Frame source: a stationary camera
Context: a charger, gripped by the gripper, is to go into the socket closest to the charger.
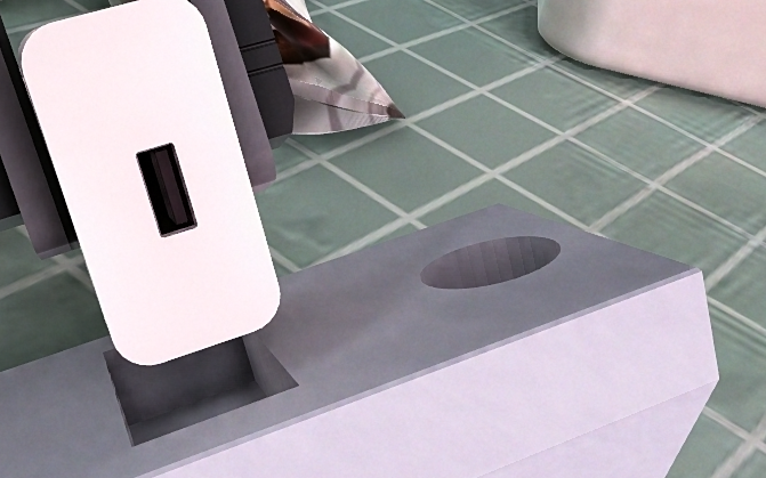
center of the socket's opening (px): [189, 367]
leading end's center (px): [182, 307]
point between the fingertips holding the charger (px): [141, 177]
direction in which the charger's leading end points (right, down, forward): [0.24, 0.93, 0.29]
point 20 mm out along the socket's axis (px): [154, 257]
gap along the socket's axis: 9.6 mm
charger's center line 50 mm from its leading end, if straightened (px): [88, 14]

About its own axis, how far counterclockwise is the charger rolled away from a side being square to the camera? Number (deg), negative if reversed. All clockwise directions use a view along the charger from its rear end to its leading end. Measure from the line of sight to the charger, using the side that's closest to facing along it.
4

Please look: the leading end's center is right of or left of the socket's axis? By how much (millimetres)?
right, 1.8 mm

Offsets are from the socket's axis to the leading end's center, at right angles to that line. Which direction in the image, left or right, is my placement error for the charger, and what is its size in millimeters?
Right, 1.8 mm

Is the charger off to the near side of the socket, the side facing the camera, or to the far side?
far

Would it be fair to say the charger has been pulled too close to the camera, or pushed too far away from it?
pushed
